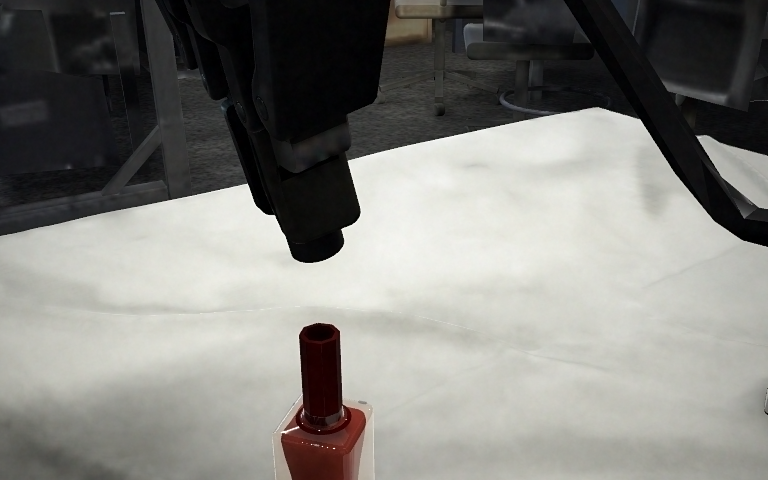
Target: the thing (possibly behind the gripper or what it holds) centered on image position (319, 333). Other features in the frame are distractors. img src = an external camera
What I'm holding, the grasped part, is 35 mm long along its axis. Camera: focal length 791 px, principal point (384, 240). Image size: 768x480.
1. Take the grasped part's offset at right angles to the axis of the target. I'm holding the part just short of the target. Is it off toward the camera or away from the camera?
It's off away from the camera.
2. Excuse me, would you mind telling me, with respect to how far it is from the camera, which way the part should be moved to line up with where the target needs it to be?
Nearer the camera
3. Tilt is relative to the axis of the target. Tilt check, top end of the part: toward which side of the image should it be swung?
Right
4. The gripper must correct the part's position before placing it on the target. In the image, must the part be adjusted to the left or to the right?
To the left
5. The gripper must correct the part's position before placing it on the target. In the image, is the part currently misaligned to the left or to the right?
To the right
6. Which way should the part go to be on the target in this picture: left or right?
left
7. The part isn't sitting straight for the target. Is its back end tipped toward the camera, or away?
Toward
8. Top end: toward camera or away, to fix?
away
